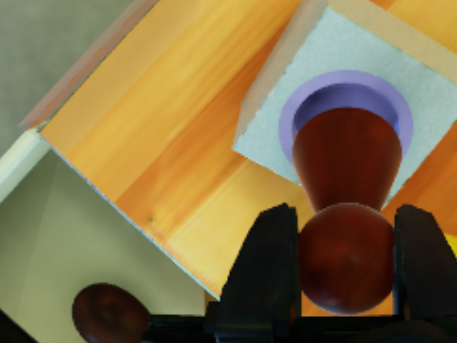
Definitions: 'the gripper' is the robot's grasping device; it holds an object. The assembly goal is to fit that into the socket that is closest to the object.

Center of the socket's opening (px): [345, 131]
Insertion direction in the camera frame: [0.10, -0.41, 0.91]
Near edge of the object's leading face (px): [344, 105]
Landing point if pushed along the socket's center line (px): [345, 123]
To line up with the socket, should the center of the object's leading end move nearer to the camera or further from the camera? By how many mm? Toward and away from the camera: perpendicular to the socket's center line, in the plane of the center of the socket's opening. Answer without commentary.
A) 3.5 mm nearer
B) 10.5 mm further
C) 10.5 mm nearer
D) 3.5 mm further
D
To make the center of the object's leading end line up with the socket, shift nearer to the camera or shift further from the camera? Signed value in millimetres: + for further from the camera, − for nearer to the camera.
3.5
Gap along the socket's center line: 21.9 mm
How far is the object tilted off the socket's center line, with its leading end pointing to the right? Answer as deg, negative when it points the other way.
1
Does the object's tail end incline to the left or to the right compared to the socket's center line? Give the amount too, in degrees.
Left, 1 degree
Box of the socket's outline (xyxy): [291, 82, 399, 176]
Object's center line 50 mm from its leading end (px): [347, 245]
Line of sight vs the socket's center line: 30 degrees
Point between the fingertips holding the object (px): [347, 237]
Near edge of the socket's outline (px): [343, 82]
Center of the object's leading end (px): [346, 154]
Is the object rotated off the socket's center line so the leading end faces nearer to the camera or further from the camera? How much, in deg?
0 degrees
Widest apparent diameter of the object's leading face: 110 px
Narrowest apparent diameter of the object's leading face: 93 px
